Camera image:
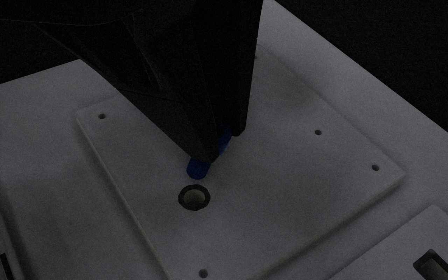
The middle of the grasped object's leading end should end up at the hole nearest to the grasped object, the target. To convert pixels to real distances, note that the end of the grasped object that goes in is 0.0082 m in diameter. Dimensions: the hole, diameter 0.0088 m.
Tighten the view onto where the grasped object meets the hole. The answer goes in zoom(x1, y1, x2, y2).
zoom(150, 130, 250, 230)
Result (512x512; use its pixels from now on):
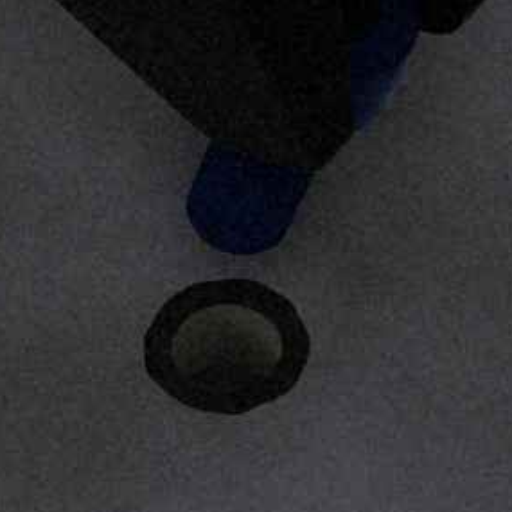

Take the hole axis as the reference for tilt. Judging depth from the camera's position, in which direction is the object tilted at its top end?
Toward the camera's position

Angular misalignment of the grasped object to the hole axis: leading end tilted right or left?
Left

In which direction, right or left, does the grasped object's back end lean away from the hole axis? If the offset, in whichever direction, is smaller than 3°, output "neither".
Right

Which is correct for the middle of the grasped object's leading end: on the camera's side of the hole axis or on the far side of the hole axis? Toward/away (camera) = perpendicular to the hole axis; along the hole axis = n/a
Far side
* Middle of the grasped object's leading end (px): (237, 211)
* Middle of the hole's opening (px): (226, 344)
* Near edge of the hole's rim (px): (226, 392)
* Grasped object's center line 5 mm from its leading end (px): (252, 178)
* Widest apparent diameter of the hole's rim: 111 px
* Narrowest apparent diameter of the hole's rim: 94 px
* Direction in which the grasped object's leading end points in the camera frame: [-0.28, 0.57, 0.77]
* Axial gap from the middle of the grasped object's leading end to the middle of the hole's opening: 9 mm
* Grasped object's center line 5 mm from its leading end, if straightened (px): (238, 173)
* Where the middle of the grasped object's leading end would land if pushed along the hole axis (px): (236, 276)
